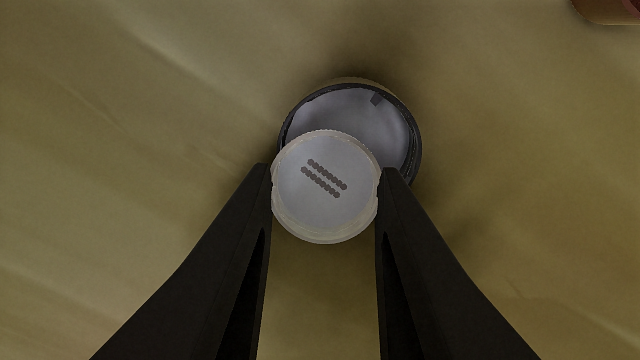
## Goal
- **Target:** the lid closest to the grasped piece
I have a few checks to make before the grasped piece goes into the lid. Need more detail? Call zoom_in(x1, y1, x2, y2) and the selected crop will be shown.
zoom_in(140, 0, 470, 330)
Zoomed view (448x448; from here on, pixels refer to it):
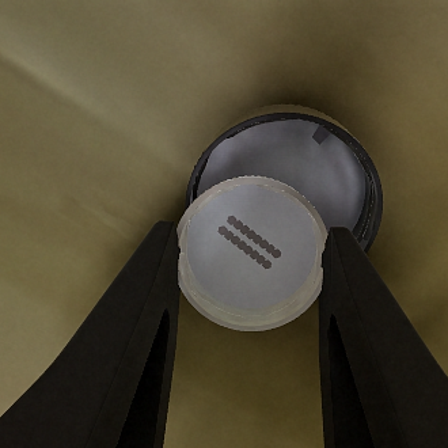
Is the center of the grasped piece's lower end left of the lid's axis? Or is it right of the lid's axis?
Left
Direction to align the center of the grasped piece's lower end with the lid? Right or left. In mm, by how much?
Right, 7 mm
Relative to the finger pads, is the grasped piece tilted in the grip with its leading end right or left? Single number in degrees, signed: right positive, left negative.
0.4
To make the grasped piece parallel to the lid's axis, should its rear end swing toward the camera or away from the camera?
Away
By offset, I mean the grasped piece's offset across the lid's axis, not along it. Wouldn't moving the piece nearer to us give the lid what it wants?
Yes
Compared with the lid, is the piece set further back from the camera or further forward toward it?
Further back
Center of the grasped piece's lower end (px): (251, 245)
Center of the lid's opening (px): (282, 214)
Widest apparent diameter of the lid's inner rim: 189 px
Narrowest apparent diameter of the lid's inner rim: 174 px
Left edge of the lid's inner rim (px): (189, 215)
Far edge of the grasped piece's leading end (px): (253, 311)
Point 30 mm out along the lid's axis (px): (290, 287)
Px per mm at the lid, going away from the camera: 4.2
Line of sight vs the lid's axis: 22.2°
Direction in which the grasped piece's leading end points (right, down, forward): [0.02, -0.20, 0.98]
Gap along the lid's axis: 5 mm
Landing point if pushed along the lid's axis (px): (251, 236)
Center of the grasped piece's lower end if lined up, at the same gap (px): (283, 222)
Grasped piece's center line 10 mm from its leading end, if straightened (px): (249, 268)
